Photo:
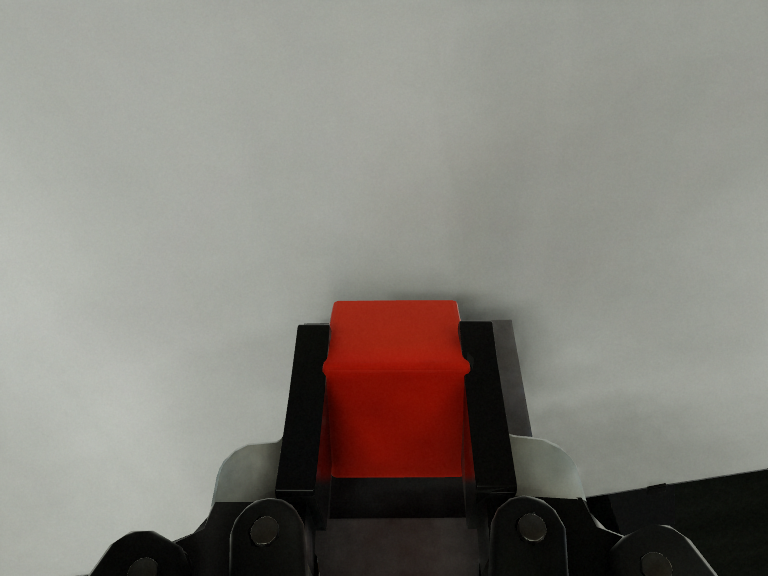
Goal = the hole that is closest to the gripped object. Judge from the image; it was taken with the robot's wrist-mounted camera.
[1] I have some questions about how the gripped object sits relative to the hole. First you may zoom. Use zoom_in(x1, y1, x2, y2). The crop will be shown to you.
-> zoom_in(230, 216, 590, 576)
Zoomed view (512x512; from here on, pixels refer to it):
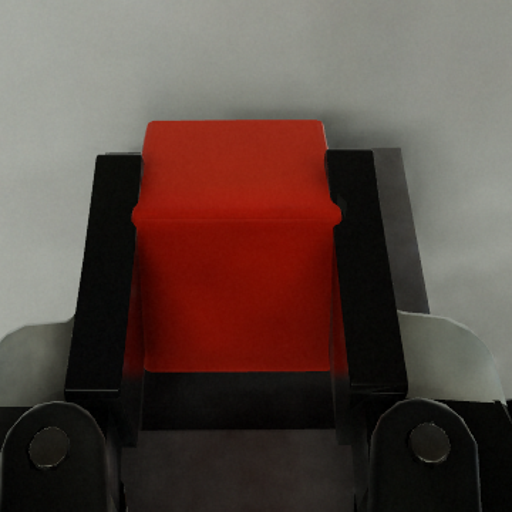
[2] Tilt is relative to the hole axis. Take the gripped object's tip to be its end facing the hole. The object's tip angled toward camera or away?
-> toward
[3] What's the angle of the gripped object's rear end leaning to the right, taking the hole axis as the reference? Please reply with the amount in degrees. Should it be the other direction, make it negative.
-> 1
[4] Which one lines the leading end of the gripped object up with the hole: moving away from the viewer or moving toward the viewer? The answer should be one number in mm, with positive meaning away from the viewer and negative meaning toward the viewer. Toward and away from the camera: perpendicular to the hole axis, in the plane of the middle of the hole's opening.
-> 0.7
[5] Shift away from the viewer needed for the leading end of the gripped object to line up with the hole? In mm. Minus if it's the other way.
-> 0.7
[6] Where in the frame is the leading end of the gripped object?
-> (237, 312)
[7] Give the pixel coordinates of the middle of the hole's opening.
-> (236, 328)
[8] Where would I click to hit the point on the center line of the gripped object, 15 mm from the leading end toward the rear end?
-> (236, 239)
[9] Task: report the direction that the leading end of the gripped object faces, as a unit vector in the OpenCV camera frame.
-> [0.02, 0.90, 0.43]
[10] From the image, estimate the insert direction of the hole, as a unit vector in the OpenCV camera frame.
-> [0.03, 0.65, 0.76]
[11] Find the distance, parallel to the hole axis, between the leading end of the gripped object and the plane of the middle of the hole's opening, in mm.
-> 7.2 mm
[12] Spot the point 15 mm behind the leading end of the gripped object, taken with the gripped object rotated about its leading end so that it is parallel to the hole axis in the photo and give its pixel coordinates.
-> (236, 268)
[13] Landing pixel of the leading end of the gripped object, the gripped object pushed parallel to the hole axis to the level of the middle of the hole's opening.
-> (238, 331)
